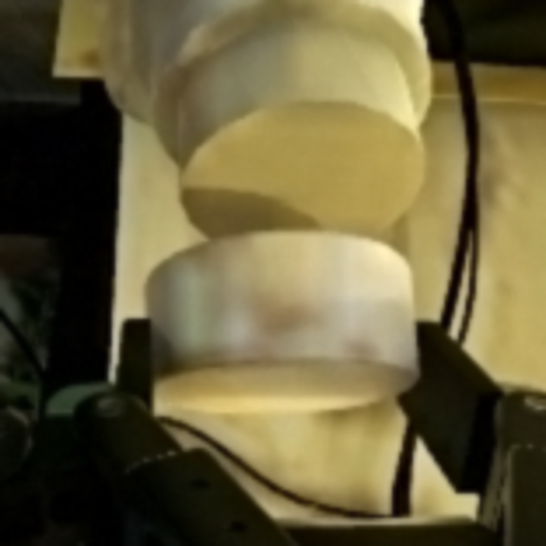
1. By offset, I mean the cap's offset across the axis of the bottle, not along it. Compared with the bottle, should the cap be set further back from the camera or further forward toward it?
Further forward

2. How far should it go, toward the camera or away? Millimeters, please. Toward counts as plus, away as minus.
+15.3 mm

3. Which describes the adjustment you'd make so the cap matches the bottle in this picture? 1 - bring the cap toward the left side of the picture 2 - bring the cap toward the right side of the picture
2

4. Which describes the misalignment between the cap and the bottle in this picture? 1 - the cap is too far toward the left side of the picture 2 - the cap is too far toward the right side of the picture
1

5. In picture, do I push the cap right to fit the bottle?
Yes

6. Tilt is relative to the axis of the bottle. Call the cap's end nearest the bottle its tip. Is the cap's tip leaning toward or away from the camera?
It's leaning toward the camera.

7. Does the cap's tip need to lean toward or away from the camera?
It needs to lean away from the camera.

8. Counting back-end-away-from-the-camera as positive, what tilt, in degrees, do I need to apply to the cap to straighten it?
-12 degrees

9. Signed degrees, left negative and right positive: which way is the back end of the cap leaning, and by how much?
-3°
